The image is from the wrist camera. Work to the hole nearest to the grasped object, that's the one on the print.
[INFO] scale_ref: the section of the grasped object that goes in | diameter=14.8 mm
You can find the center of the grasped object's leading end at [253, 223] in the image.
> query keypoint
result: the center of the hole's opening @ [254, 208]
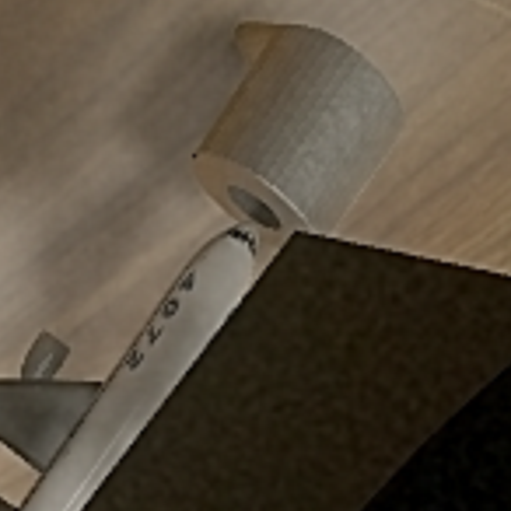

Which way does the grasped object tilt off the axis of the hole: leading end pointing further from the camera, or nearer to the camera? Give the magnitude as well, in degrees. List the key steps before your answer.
If it were straight, the grasped object would be seen about 75° from end-on
It's seen about 73° from end-on
Its rear end leans 75 - 73 = 2° nearer to the camera, so its leading end points further from the camera
Answer: further, 2 degrees

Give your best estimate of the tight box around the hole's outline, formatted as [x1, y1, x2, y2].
[226, 185, 281, 230]

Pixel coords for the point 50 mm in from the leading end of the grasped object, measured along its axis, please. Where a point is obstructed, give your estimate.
[133, 397]

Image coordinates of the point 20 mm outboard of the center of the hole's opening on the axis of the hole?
[204, 281]

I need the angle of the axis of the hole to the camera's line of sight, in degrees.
74 degrees

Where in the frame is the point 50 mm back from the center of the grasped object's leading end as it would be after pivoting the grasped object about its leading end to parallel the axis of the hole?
[133, 397]
